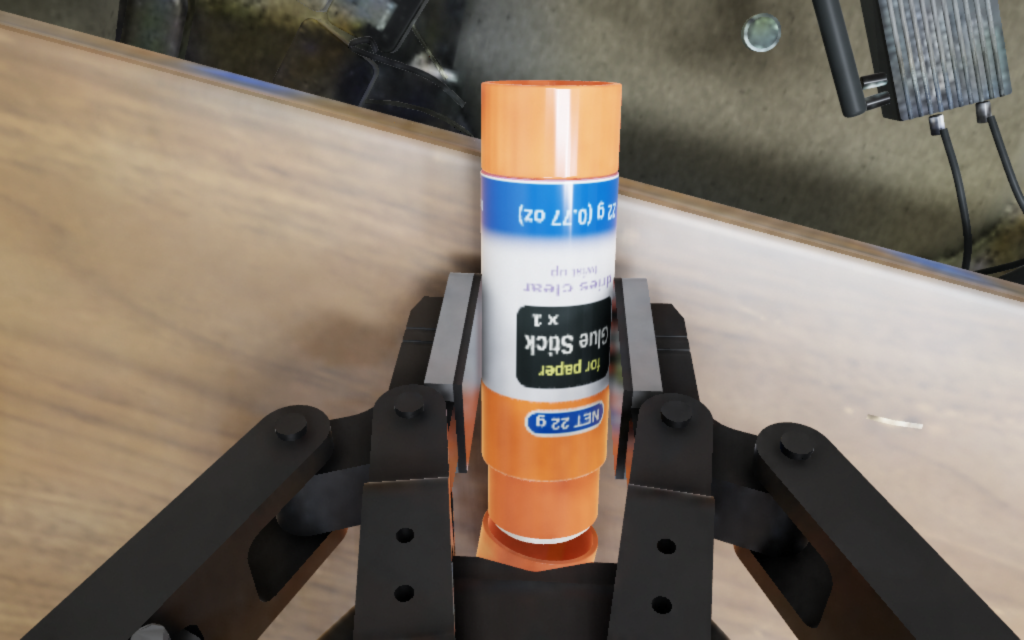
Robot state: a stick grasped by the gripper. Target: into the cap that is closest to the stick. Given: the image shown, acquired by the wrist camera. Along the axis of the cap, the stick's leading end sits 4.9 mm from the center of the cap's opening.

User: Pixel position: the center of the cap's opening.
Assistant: [540, 528]

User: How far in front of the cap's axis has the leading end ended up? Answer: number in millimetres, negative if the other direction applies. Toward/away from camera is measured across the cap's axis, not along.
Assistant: +3.8

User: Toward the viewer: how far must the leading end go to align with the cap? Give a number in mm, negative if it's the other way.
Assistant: -3.8

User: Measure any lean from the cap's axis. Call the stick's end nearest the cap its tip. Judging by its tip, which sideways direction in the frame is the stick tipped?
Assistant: Right

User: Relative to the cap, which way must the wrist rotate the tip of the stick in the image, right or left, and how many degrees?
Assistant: Left, 9 degrees

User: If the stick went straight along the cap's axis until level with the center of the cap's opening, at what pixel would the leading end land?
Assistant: [538, 537]

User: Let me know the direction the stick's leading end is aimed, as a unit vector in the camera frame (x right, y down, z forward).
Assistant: [-0.01, 0.95, 0.30]

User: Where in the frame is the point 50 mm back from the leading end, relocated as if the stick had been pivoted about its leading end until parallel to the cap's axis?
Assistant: [586, 312]

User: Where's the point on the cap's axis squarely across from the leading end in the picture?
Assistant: [544, 510]

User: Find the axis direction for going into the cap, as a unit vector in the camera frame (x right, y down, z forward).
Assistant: [-0.17, 0.94, 0.31]
